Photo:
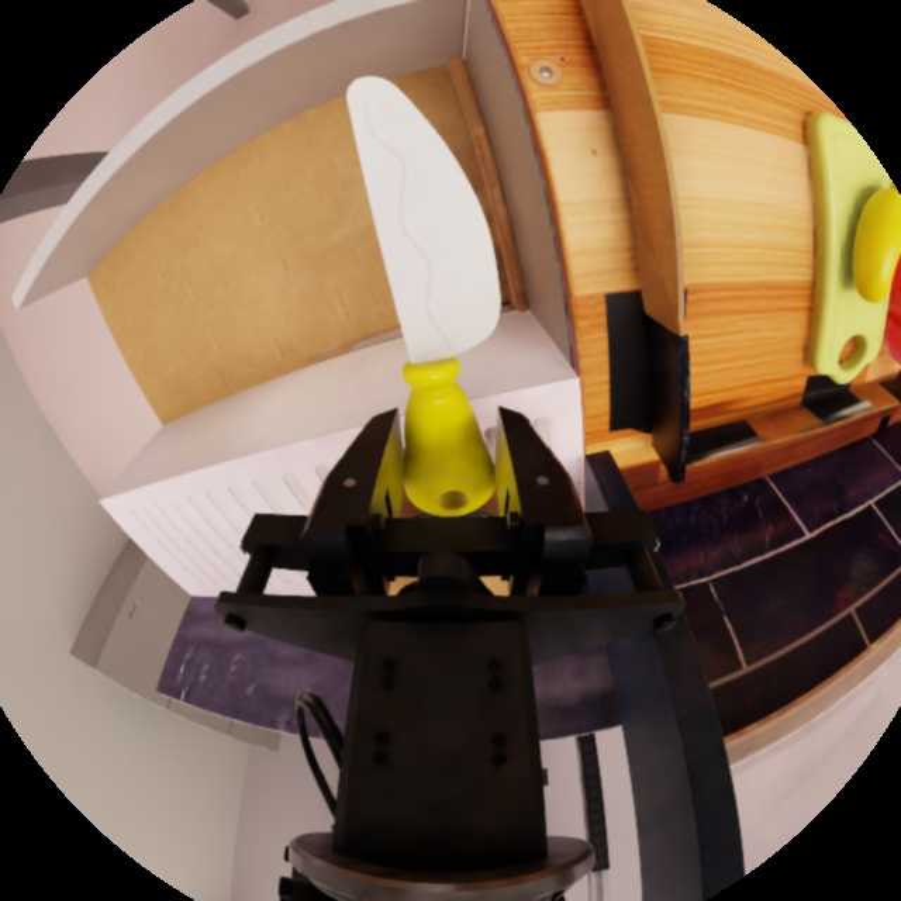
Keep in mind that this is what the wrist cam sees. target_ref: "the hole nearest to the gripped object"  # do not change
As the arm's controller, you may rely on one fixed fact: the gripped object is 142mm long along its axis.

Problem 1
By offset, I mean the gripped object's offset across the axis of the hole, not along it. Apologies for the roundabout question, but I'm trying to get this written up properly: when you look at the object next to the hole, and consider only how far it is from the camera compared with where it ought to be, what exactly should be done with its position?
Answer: Move it closer to the camera

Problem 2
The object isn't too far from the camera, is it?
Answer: Yes, it is.

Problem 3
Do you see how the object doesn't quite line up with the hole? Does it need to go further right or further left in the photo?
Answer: It needs to go further left.

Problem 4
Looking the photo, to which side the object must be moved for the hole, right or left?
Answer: Left

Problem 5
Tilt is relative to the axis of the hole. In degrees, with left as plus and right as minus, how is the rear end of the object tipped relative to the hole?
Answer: +4°

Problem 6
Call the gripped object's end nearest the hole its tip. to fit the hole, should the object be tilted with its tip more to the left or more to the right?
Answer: left

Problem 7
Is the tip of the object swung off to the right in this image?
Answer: Yes.

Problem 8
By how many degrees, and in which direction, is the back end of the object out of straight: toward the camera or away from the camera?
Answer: 2°, away from the camera
